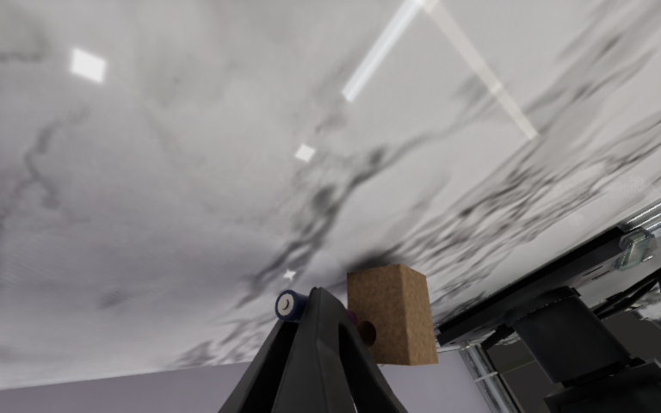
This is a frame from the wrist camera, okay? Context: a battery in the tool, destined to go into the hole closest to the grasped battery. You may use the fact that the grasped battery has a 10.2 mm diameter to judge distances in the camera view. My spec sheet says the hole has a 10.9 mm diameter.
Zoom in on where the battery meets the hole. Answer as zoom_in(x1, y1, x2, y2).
zoom_in(310, 290, 410, 390)
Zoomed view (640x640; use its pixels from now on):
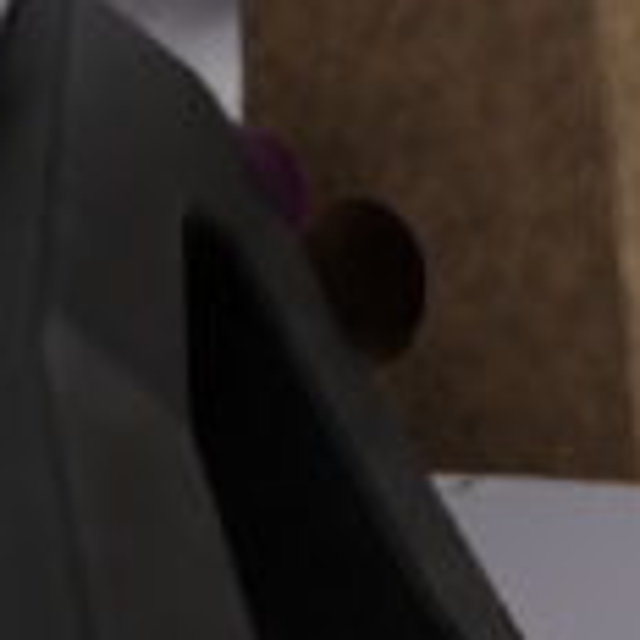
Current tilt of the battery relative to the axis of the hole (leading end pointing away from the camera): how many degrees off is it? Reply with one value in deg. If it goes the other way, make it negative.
5
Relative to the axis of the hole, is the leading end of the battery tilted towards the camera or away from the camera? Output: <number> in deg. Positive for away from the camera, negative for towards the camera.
5
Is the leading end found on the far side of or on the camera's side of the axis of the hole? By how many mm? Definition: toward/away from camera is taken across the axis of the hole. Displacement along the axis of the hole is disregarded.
Far side, 7.6 mm
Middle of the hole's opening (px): [356, 282]
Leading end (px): [246, 203]
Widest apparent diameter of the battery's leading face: 156 px
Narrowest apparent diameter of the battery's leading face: 125 px
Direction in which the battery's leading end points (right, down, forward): [0.54, 0.44, 0.72]
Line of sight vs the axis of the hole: 32°
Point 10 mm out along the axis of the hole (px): [272, 275]
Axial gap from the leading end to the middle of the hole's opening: 2.7 mm
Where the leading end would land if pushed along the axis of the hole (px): [268, 206]
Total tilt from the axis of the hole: 6°
